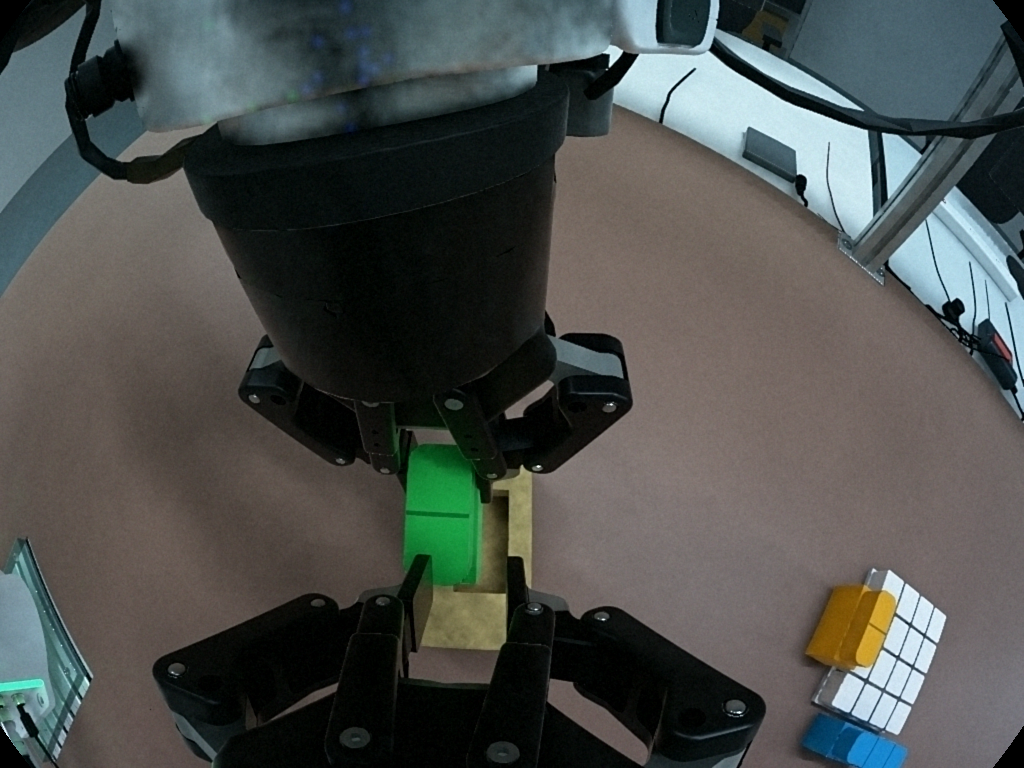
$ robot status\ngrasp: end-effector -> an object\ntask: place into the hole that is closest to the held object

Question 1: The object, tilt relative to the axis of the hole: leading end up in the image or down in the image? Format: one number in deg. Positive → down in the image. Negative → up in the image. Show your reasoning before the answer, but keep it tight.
Leading end at (453,514)
50 mm back along its center line: (439,514)
If it were straight, that would be at (439,503)
The difference has a component of 11.0 px down in the image
At about 2.32 px/mm, that's 11.0 / 2.32 = 4.7 mm
Its rear end leans asin(4.7 / 50) = 5° that way, so its leading end points up in the image
Final answer: -5
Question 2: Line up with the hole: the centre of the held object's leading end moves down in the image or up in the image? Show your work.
Leading end at (453,514), hole at (481,540)
Gap along the axis ≈ 28.7 mm
Pushed straight in, it lands at (458,519)
Its miss has a component of 21.0 px up in the image
Scale that way ≈ 1.64 px/mm
Offset = 21.0 / 1.64 = 12.8 mm
Final answer: down
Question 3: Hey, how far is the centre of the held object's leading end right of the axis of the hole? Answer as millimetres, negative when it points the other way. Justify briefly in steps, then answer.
Leading end at (453,514), hole at (481,540)
Gap along the axis ≈ 28.7 mm
Pushed straight in, it lands at (458,519)
Its miss has a component of 23.4 px left
Scale that way ≈ 1.66 px/mm
Offset = 23.4 / 1.66 = 14.1 mm
Final answer: -14.1
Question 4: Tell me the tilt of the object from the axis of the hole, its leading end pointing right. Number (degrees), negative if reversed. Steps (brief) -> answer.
Leading end at (453,514)
50 mm back along its center line: (439,514)
If it were straight, that would be at (439,503)
The difference has a component of 0.2 px left
At about 2.33 px/mm, that's 0.2 / 2.33 = 0.1 mm
Its rear end leans asin(0.1 / 50) = 0° that way
Final answer: 0
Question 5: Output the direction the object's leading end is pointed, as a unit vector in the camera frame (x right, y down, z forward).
[-0.02, 0.30, 0.95]
